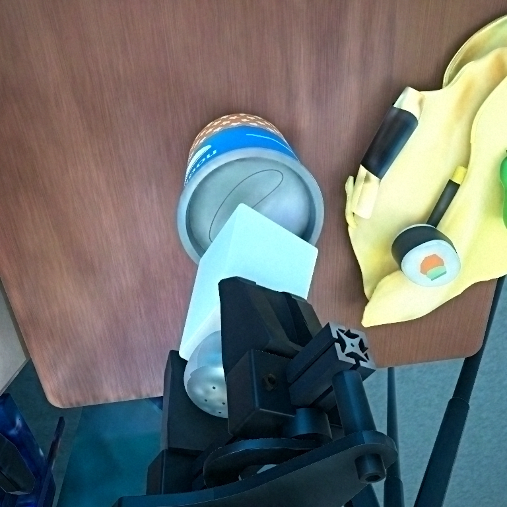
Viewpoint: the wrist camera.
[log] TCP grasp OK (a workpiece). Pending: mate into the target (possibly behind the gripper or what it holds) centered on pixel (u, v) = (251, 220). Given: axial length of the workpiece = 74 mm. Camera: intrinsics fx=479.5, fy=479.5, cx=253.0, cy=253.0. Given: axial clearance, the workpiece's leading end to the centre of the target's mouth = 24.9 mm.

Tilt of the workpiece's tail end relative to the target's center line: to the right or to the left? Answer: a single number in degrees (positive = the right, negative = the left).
-15.5
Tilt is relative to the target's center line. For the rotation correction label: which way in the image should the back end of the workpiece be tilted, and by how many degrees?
Right, 15.5°
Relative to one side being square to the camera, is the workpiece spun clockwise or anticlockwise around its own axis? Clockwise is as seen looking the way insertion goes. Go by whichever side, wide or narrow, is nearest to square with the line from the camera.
clockwise
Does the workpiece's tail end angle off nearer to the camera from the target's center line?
no
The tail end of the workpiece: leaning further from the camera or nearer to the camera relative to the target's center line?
further
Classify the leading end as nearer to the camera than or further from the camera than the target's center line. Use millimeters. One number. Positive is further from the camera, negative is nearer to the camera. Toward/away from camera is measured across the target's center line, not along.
3.3
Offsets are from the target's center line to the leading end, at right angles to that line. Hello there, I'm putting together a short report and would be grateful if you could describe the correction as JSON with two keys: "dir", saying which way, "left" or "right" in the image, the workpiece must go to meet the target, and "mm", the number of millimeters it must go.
{"dir": "right", "mm": 1.0}
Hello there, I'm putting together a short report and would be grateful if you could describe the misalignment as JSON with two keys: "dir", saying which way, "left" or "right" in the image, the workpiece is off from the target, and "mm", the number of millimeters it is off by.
{"dir": "left", "mm": 1.0}
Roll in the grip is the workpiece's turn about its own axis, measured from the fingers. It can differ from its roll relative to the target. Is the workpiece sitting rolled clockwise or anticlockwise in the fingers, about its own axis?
clockwise
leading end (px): (257, 254)
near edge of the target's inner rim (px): (236, 159)
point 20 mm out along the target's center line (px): (257, 241)
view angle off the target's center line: 25.5 degrees
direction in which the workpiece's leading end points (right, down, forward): [0.14, -0.56, 0.81]
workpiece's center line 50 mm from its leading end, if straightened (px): (276, 330)
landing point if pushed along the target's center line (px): (251, 228)
